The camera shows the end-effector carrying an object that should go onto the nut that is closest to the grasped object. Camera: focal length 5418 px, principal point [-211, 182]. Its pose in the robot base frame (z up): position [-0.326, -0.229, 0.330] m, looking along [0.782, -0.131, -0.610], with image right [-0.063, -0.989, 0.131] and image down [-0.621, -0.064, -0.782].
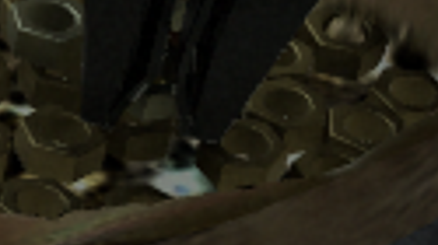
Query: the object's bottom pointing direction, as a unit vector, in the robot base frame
[0.14, 0.03, -0.99]
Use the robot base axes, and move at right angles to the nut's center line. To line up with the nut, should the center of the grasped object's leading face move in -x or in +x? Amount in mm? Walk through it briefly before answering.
Move right ≈ -0.7 mm, along [-0.24, -0.97, 0.00]
Move away from the camera ≈ 4.3 mm, along [0.97, -0.24, 0.00]
x: -0.7 × -0.24 + 4.3 × 0.97 = 4.3 mm
Answer: 4.3 mm +x
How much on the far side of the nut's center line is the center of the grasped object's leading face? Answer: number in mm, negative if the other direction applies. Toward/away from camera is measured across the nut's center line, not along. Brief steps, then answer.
Bottom at [146, 91], nut at [136, 108]
Gap along the axis ≈ 5.5 mm
Pushed straight on, it lands at [137, 135]
Its miss has a component of 25.6 px towards the camera
Scale that way ≈ 5.89 px/mm
Offset = 25.6 / 5.89 = 4.3 mm
Answer: -4.3
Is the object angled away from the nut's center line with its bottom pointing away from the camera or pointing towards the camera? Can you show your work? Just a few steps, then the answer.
If it were straight, the object would be seen about 54° from end-on
It's seen about 47° from end-on
Its top leans 54 - 47 = 7° towards the camera, so its bottom points away from the camera
Answer: Away
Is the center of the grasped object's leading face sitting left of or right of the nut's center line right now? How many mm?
0.7 mm right
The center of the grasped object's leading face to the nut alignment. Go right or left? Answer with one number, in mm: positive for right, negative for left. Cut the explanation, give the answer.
-0.7
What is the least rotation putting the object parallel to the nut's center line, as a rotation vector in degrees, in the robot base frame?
[-2, 8, 0]
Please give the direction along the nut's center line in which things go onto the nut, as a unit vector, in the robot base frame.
[0.00, 0.00, -1.00]
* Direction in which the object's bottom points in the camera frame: [-0.17, 0.69, 0.71]
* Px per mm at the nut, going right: 10.0
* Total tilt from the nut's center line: 8°
